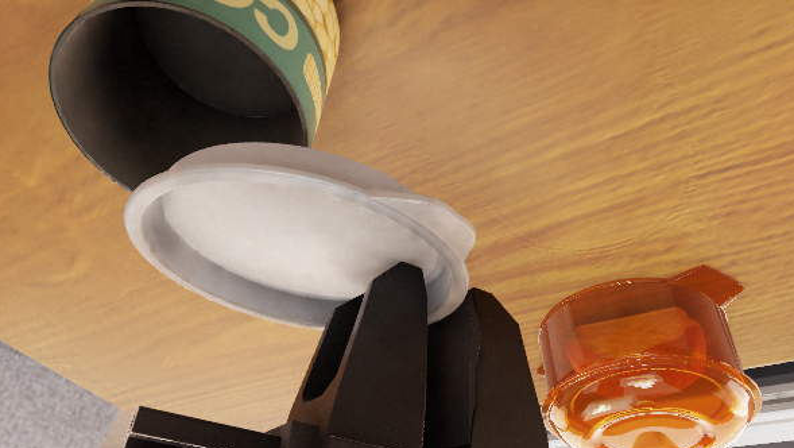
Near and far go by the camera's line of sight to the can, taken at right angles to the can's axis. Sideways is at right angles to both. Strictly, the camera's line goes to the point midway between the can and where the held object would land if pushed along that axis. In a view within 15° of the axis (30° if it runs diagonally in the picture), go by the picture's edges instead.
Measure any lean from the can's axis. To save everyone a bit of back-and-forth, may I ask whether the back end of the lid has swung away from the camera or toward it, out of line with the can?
Away
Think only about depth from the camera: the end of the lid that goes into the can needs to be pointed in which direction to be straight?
Away from the camera
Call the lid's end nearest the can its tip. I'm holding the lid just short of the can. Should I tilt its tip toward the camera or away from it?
Away from the camera.
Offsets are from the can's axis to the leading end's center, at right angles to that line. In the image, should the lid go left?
Yes
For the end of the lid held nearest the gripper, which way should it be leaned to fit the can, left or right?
left
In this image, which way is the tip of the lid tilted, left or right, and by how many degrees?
Left, 3 degrees
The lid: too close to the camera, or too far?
Too close
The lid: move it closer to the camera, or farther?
Farther
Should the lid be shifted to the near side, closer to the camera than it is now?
No
